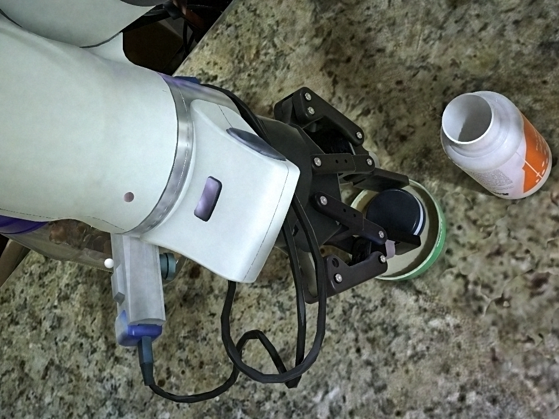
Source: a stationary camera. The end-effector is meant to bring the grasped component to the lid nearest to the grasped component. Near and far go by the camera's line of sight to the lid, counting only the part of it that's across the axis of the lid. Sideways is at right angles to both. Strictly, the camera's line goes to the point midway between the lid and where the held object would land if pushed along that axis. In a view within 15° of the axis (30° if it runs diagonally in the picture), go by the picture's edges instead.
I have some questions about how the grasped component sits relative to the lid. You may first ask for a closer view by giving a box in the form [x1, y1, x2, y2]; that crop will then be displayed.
[310, 70, 530, 290]
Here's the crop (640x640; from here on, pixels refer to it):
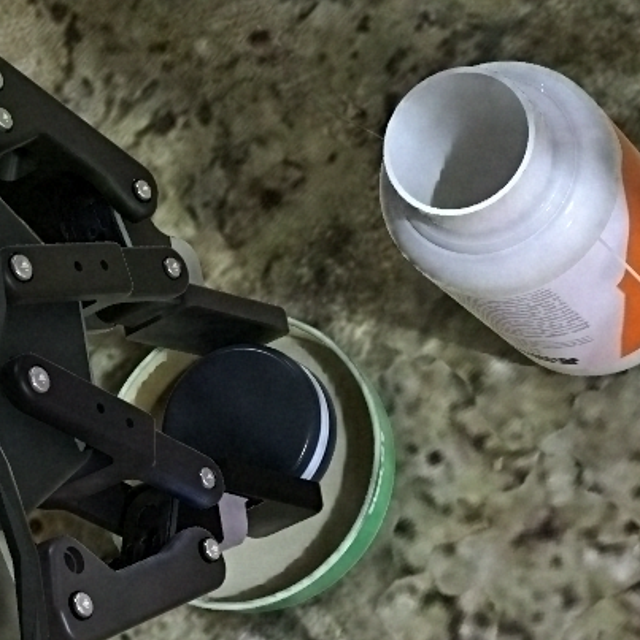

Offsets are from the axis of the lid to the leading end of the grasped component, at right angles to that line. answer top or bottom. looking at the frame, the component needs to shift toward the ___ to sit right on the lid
bottom

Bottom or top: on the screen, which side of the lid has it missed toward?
top

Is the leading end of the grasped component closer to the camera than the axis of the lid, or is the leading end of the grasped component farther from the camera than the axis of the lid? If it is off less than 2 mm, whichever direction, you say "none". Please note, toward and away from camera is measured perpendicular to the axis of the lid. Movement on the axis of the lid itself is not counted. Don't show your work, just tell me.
closer
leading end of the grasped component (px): [259, 437]
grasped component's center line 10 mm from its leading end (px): [242, 427]
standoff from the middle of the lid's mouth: 2.2 mm
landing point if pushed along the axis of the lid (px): [262, 438]
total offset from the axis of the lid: 8.5 mm
